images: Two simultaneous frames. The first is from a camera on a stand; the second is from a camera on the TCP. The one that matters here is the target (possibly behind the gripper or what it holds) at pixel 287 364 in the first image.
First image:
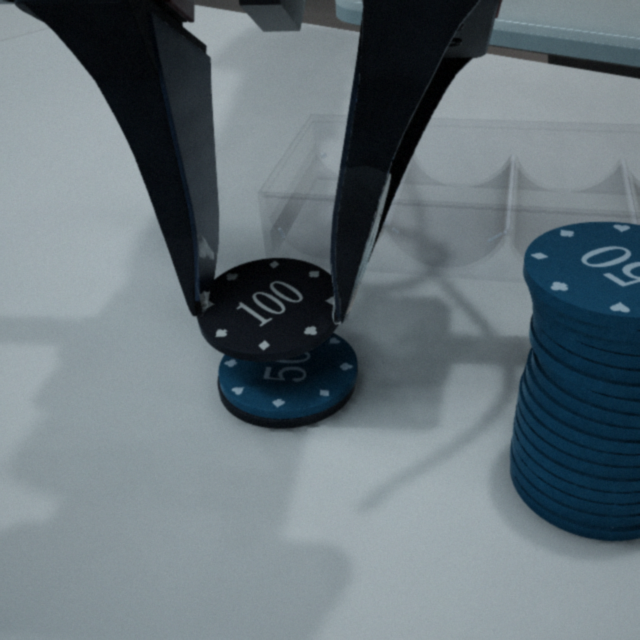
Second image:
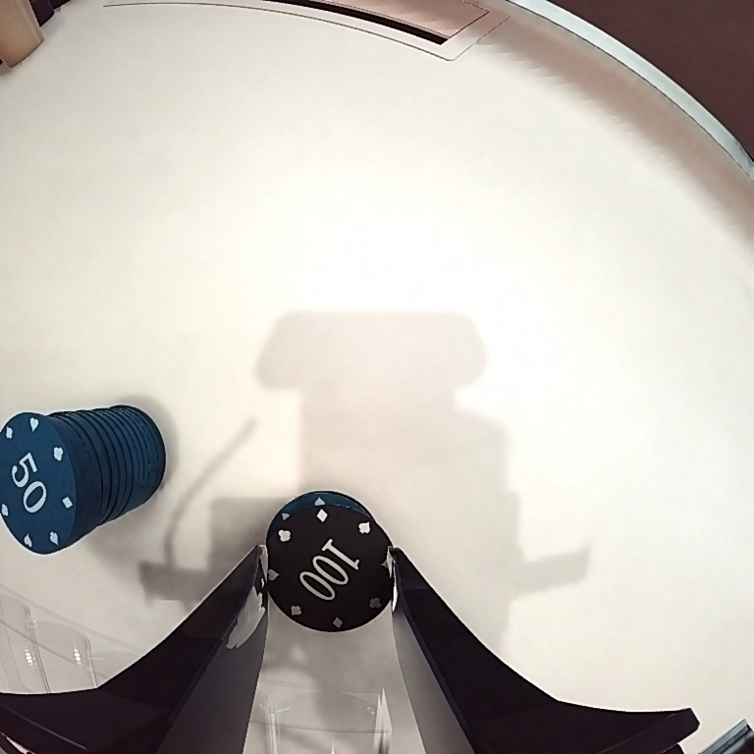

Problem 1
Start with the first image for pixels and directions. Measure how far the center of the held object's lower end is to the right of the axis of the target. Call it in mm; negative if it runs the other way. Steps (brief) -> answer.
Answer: Leading end at (270, 310), target at (287, 364)
Gap along the axis ≈ 17.2 mm
Pushed straight on, it lands at (276, 362)
Its miss has a component of 11.4 px to the left
Scale that way ≈ 3.62 px/mm
Offset = 11.4 / 3.62 = 3.1 mm
Answer: -3.1
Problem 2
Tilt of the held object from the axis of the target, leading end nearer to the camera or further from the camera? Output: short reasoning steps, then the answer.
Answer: Leading end at (270, 310)
10 mm back along its center line: (266, 281)
If it were straight, that would be at (267, 278)
The difference has a component of 2.6 px nearer to the camera
At about 2.01 px/mm, that's 2.6 / 2.01 = 1.3 mm
Its back end leans asin(1.3 / 10) = 7° that way, so its leading end points further from the camera
Answer: Further
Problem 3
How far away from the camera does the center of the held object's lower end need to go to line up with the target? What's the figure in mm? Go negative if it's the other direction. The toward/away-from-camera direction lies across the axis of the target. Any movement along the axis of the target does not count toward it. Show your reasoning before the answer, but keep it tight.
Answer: The first image: leading end at (270, 310), target at (287, 364)
The second image: leading end at (330, 568), target at (322, 549)
Let g be the gap along the axis, d the offset away from the first image's camera, and s the offset to the right in the first image
s ≈ -3.1 mm
In the first image it looks 14.6 mm out along the axis: 0.79 g + 0.61 d + 0.01 s = 14.6
In the second image it looks 5.0 mm out along the axis: 0.3 g + 0.83 d + 0.47 s = 5.0
Solving: g = 17.4 mm, d = 1.5 mm
Answer: -1.5
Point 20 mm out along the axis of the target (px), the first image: (282, 304)
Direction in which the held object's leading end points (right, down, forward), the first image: [0.07, 0.74, 0.67]
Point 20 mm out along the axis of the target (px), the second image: (317, 569)
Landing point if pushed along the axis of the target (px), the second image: (333, 551)
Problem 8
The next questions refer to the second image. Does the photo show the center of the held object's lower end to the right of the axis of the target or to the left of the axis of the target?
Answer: Right
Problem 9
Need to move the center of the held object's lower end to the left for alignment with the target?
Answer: Yes
